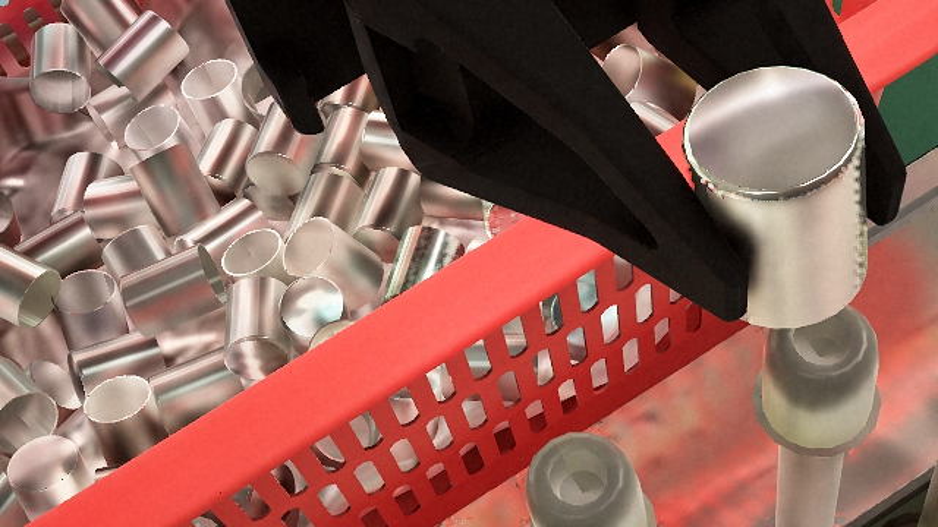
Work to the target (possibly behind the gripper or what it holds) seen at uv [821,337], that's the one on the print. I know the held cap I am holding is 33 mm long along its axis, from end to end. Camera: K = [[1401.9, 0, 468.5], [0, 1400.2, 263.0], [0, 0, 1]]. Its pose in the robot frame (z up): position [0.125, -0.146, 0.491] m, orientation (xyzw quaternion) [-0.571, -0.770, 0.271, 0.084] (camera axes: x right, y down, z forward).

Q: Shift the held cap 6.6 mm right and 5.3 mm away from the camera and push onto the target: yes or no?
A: No. Swing the held cap's back end 4° right and 6° towards the camera, pivoting on its leading end. Then make that move, and guide it straight on.
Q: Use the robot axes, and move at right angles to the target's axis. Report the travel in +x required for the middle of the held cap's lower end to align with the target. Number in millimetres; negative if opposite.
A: -6.5
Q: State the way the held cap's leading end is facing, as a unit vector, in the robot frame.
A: [0.08, 0.09, -0.99]
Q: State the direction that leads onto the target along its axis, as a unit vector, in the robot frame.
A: [0.00, 0.00, -1.00]
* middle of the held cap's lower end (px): [784, 262]
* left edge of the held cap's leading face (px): [703, 262]
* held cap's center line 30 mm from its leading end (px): [772, 136]
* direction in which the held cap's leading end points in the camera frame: [0.23, 0.60, 0.77]
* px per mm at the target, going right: 5.7
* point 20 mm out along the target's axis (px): [825, 282]
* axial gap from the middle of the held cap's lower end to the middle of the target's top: 34.9 mm
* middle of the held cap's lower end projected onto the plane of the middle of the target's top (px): [783, 361]
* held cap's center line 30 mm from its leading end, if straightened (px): [786, 152]
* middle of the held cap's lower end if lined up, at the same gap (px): [828, 235]
